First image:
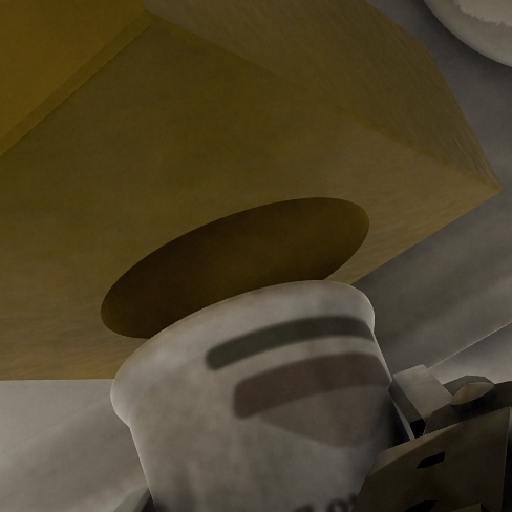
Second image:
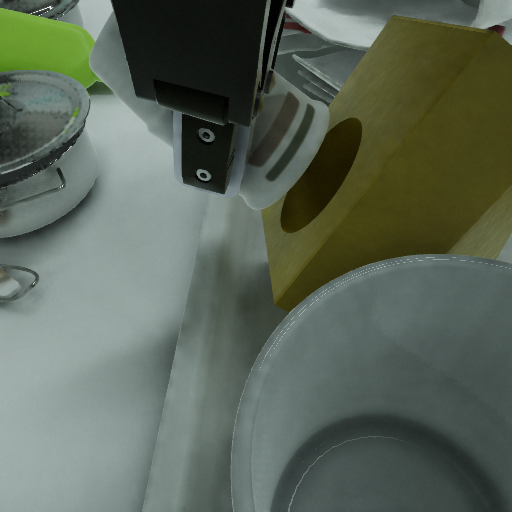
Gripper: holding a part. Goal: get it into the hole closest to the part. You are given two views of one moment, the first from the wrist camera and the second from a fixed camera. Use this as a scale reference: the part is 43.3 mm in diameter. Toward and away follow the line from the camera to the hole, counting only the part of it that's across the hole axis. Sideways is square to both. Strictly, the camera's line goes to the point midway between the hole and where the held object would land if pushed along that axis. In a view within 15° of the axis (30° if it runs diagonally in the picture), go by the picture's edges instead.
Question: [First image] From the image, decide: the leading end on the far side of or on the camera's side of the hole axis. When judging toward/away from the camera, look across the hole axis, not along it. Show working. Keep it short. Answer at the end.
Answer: The first image: leading end at (243, 351), hole at (239, 274)
The second image: leading end at (287, 158), hole at (317, 175)
Let g be the gap along the axis, d the offset away from the first image's camera, and s the offset to the right in the first image
s ≈ -3.8 mm
In the first image it looks 11.7 mm out along the axis: 0.93 g + 0.36 d + 0.01 s = 11.7
In the second image it looks 0.5 mm across the axis (down is positive): 0.71 d + 0.7 s = 0.5
Solving: g = 10.9 mm, d = 4.5 mm
Answer: far side

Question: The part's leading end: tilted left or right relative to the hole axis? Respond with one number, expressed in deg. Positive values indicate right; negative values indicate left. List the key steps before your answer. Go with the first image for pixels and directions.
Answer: Leading end at (243, 351)
20 mm back along its center line: (286, 470)
If it were straight, that would be at (288, 471)
The difference has a component of 0.6 px left
At about 6.74 px/mm, that's 0.6 / 6.74 = 0.1 mm
Its rear end leans asin(0.1 / 20) = 0° that way
Answer: 0

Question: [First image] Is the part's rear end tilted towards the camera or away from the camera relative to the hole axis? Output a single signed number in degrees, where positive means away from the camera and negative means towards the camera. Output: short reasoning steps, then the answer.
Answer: If it were straight, the part would be seen about 74° from end-on
It's seen about 69° from end-on
Its rear end leans 74 - 69 = 5° towards the camera, so its leading end points away from the camera
Answer: -5
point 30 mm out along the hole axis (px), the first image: (308, 452)
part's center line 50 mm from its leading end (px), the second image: (164, 67)
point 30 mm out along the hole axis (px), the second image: (244, 129)
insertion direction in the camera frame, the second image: [0.84, 0.45, 0.31]
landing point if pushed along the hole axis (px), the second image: (312, 173)
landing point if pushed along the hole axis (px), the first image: (221, 291)

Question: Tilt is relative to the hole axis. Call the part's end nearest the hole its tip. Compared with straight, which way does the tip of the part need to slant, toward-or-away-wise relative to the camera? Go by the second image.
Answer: Toward the camera
